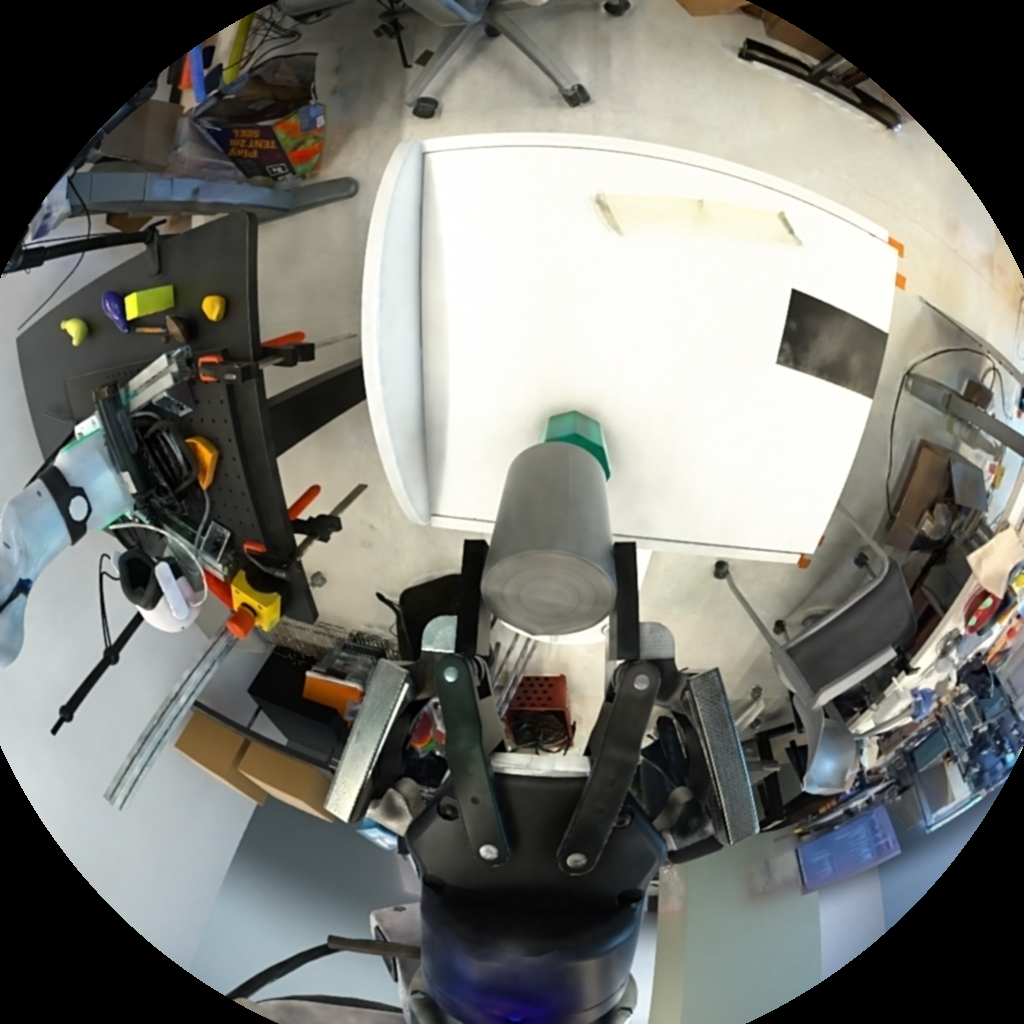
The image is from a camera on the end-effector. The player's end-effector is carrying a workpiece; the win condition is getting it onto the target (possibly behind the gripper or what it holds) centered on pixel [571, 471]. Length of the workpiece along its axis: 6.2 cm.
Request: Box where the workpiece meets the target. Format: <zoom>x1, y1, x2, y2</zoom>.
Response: <zoom>440, 370, 720, 650</zoom>
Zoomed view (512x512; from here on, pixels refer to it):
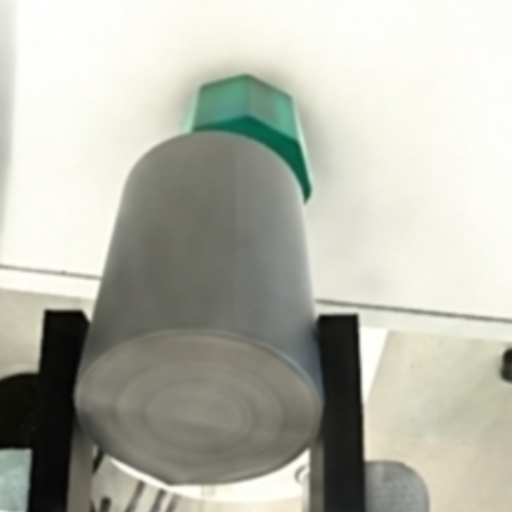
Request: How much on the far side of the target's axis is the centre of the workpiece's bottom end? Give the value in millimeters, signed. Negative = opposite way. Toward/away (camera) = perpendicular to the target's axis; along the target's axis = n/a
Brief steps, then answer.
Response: Leading end at [212, 208], target at [239, 185]
Gap along the axis ≈ 30.9 mm
Pushed straight on, it lands at [217, 156]
Its miss has a component of 27.0 px to the near side
Scale that way ≈ 3.29 px/mm
Offset = 27.0 / 3.29 = 8.2 mm
=> -8.2
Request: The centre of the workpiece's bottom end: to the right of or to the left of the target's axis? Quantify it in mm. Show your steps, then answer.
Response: Leading end at [212, 208], target at [239, 185]
Gap along the axis ≈ 30.9 mm
Pushed straight on, it lands at [217, 156]
Its miss has a component of 24.2 px left
Scale that way ≈ 3.62 px/mm
Offset = 24.2 / 3.62 = 6.7 mm
=> left, 6.7 mm
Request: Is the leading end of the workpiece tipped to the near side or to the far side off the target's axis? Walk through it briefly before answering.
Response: If it were straight, the workpiece would be seen about 28° from end-on
It's seen about 35° from end-on
Its tail end leans 35 - 28 = 7° to the far side, so its leading end points to the near side
=> near side
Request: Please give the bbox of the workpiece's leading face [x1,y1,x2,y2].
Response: [121, 128, 303, 277]
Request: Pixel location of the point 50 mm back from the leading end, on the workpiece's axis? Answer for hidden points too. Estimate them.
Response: [201, 368]
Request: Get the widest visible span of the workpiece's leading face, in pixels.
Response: 182 px
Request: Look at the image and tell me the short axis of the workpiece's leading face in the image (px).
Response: 148 px
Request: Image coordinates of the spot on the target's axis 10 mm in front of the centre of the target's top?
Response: [239, 201]
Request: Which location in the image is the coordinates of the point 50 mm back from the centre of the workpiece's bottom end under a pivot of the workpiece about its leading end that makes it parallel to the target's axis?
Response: [197, 340]
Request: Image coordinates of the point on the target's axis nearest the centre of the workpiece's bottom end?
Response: [238, 240]
